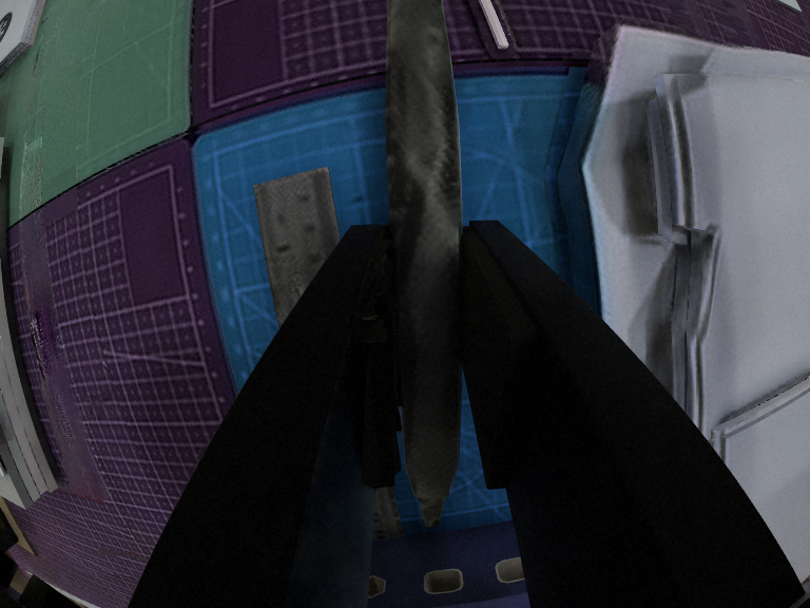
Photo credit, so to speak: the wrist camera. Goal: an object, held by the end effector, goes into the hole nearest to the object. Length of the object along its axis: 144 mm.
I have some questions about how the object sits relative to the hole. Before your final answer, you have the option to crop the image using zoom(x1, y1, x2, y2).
zoom(330, 378, 560, 608)
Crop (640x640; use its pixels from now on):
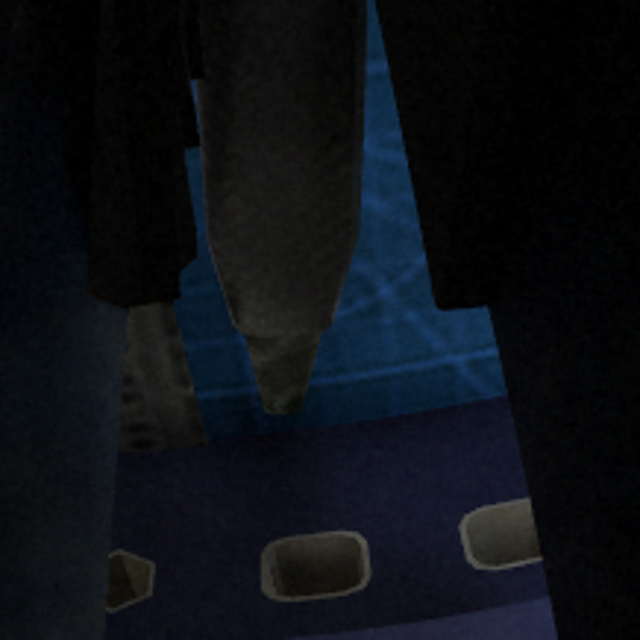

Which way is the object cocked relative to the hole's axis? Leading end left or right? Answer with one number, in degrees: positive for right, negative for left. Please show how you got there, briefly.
Leading end at [283, 412]
30 mm back along its center line: [281, 213]
If it were straight, that would be at [240, 191]
The difference has a component of 35.1 px right
At about 10.69 px/mm, that's 35.1 / 10.69 = 3.3 mm
Its rear end leans asin(3.3 / 30) = 6° that way, so its leading end points left
Answer: -6

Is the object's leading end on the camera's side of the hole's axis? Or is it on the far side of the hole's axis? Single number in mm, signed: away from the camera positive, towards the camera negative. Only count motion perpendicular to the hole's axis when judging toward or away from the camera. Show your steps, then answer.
Leading end at [283, 412], hole at [315, 565]
Gap along the axis ≈ 31.7 mm
Pushed straight in, it lands at [315, 576]
Its miss has a component of 11.0 px towards the camera
Scale that way ≈ 5.69 px/mm
Offset = 11.0 / 5.69 = 1.9 mm
Answer: -1.9

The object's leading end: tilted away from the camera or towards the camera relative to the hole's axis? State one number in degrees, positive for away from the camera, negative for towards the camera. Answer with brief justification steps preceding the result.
If it were straight, the object would be seen about 47° from end-on
It's seen about 38° from end-on
Its rear end leans 47 - 38 = 9° towards the camera, so its leading end points away from the camera
Answer: 9
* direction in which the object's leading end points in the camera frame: [0.05, 0.96, 0.29]
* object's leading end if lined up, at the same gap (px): [282, 401]
